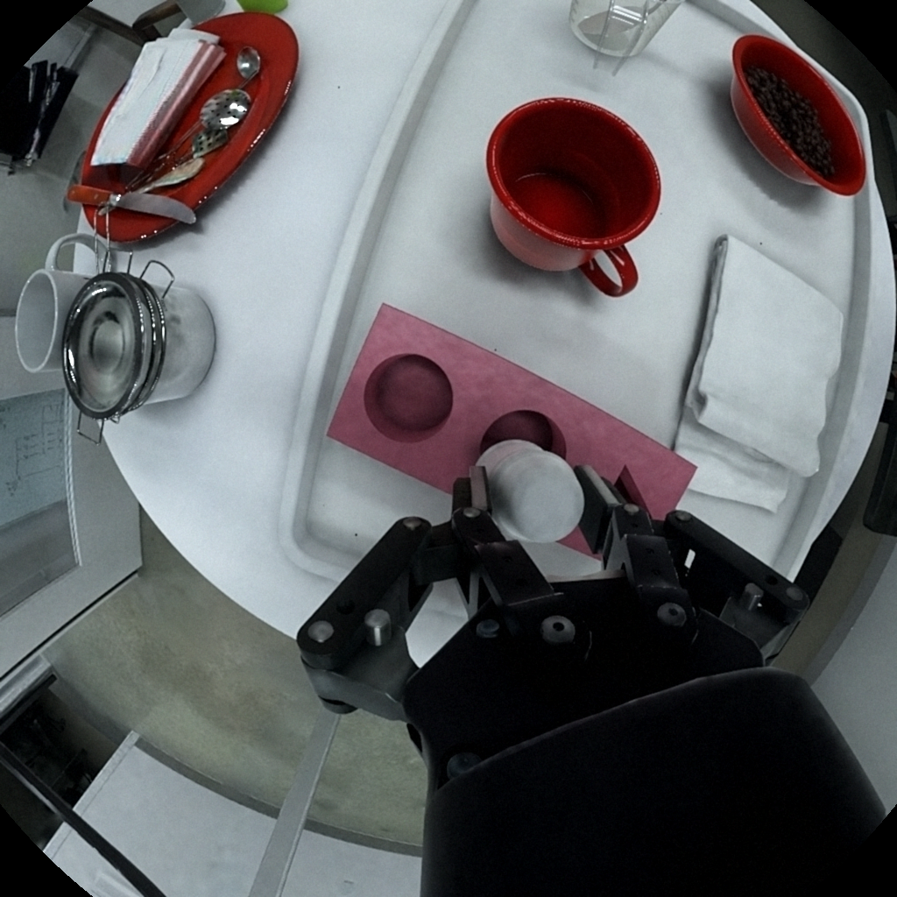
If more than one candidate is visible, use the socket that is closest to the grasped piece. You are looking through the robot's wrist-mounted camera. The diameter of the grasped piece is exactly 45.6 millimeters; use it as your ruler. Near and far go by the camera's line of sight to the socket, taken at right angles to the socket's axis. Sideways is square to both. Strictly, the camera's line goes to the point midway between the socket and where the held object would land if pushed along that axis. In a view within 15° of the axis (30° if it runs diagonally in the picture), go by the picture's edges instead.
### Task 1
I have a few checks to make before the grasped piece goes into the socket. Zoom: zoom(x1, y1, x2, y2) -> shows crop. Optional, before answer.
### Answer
zoom(380, 330, 650, 600)
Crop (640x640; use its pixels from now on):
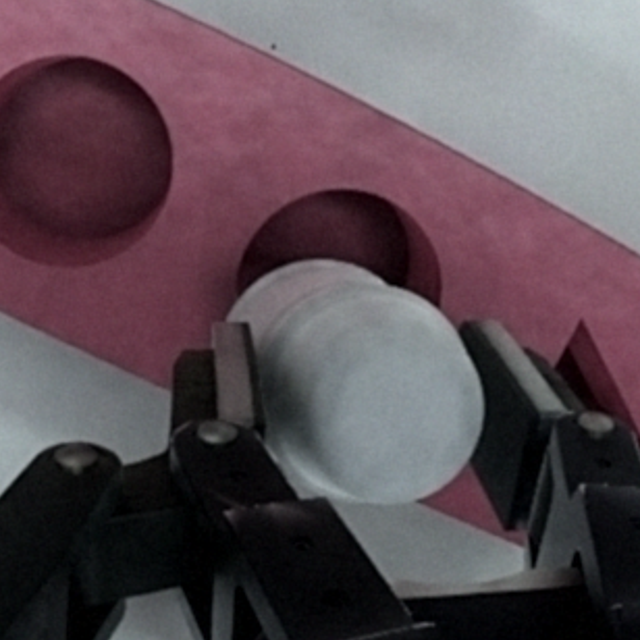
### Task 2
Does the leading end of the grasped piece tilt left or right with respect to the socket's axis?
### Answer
Left
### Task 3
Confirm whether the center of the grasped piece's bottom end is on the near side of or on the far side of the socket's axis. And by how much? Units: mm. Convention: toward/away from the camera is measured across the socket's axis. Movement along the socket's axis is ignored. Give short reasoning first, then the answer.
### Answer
Leading end at (318, 363), socket at (339, 293)
Gap along the axis ≈ 10.9 mm
Pushed straight in, it lands at (313, 348)
Its miss has a component of 38.9 px to the far side
Scale that way ≈ 4.16 px/mm
Offset = 38.9 / 4.16 = 9.4 mm
Final answer: 9.4 mm to the far side
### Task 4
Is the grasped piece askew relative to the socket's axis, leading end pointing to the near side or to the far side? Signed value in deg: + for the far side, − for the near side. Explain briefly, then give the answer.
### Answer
Leading end at (318, 363)
50 mm back along its center line: (366, 395)
If it were straight, that would be at (351, 454)
The difference has a component of 44.4 px to the near side
At about 5.39 px/mm, that's 44.4 / 5.39 = 8.2 mm
Its tail end leans asin(8.2 / 50) = 9° that way, so its leading end points to the far side
Final answer: +9
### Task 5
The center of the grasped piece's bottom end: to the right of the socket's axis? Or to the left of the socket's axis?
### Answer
Left
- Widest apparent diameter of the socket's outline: 209 px
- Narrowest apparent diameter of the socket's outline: 200 px
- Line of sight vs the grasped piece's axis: 11 deg
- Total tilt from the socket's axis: 12 deg
